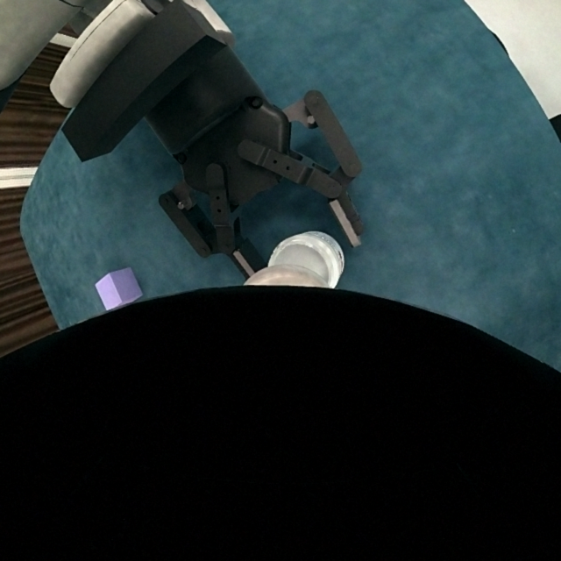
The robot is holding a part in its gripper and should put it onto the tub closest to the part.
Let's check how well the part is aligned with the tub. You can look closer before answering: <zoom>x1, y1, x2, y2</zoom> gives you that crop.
<zoom>210, 240, 380, 410</zoom>
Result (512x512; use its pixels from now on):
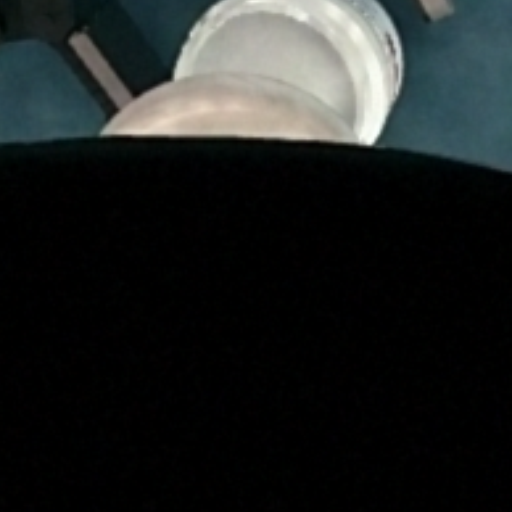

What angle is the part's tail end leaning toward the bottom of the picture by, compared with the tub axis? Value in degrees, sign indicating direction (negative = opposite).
3

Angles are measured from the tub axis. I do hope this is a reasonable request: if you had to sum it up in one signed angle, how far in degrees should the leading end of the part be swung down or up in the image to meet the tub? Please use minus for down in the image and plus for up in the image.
-3°

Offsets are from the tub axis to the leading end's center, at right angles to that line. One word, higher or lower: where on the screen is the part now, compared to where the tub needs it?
lower

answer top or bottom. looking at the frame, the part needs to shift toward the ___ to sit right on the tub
top

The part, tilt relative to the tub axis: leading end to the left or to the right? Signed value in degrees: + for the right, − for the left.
-19

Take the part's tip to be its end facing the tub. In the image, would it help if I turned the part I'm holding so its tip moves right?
Yes
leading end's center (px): (227, 219)
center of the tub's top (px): (265, 102)
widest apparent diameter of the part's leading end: 306 px
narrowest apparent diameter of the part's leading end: 276 px
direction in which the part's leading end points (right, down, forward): [0.02, -0.32, 0.95]
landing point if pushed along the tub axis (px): (285, 155)
